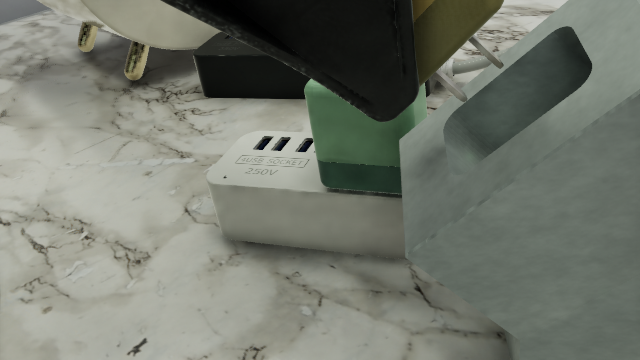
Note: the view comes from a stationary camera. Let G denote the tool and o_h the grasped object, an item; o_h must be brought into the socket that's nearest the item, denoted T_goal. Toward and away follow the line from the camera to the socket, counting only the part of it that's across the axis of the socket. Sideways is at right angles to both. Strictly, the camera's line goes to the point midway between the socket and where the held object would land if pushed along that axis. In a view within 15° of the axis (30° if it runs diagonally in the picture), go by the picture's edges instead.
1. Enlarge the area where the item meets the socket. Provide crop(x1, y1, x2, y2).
crop(330, 0, 640, 310)
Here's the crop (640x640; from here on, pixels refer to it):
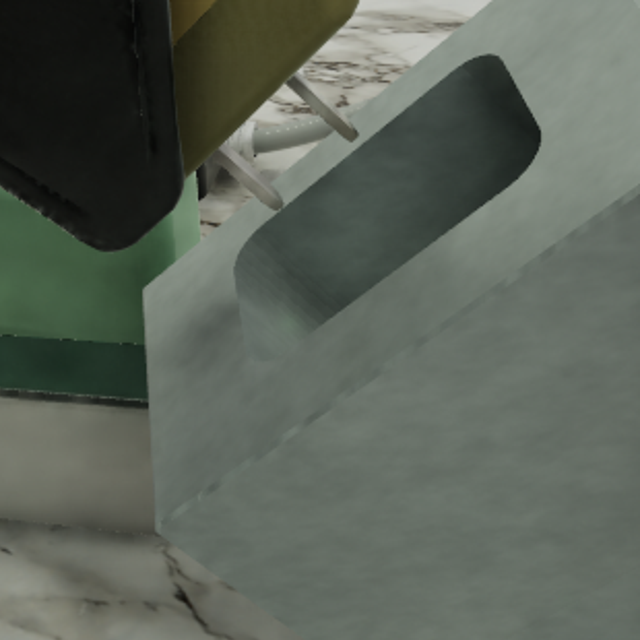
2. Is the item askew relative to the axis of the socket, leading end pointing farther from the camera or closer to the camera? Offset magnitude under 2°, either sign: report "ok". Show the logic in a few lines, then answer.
Leading end at (315, 169)
20 mm back along its center line: (207, 71)
If it were straight, that would be at (209, 71)
The difference has a component of 1.6 px farther from the camera
At about 2.91 px/mm, that's 1.6 / 2.91 = 0.5 mm
Its rear end leans asin(0.5 / 20) = 1° that way, so its leading end points closer to the camera
Final answer: ok
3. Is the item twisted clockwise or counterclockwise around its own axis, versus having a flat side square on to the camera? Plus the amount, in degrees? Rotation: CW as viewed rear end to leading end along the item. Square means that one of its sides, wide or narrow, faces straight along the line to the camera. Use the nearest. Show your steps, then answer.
Across its leading end, its midline runs from (274, 207) to (357, 130)
Square to the camera, that would run from (276, 210) to (355, 127)
So it's rolled about 9° clockwise
Final answer: Clockwise, 9°
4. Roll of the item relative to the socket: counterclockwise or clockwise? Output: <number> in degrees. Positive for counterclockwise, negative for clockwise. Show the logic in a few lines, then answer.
Across its leading end, its midline runs from (274, 207) to (357, 130)
Matched to the socket, that would run from (273, 204) to (358, 133)
So it's rolled about 7° counterclockwise
Final answer: 7
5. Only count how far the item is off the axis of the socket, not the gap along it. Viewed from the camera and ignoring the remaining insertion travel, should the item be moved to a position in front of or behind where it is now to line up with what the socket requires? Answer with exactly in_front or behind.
in_front
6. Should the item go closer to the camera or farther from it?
Closer
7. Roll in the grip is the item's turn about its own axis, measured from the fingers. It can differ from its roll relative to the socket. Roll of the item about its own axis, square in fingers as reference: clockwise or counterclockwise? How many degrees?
Counterclockwise, 8°
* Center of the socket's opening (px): (370, 208)
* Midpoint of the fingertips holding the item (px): (186, 105)
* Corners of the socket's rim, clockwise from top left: (230, 250), (491, 39), (553, 153), (249, 378)
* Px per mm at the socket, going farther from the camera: 3.9
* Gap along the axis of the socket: 8.3 mm
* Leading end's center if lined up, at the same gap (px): (329, 169)
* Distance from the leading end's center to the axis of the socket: 3.0 mm
